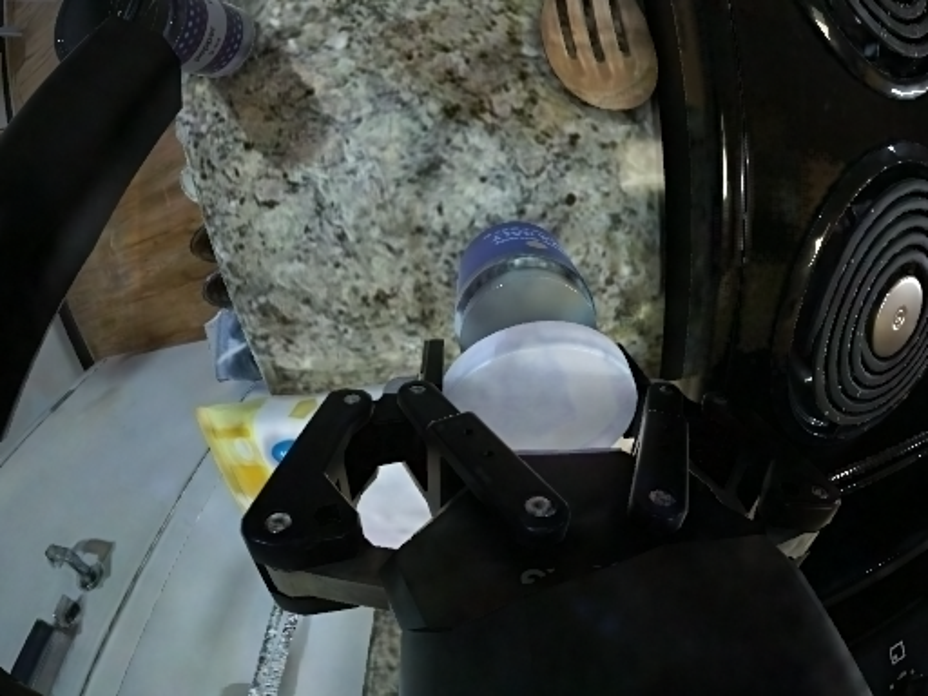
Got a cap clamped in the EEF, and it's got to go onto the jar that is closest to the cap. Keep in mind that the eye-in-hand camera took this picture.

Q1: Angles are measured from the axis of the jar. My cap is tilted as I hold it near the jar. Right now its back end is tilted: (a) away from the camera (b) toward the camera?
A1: a
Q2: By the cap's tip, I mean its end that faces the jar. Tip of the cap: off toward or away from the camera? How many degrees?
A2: Toward, 10°
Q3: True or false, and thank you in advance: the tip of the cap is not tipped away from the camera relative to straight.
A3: True
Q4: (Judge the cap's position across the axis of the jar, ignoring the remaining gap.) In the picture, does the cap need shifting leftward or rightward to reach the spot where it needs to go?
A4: It needs shifting rightward.
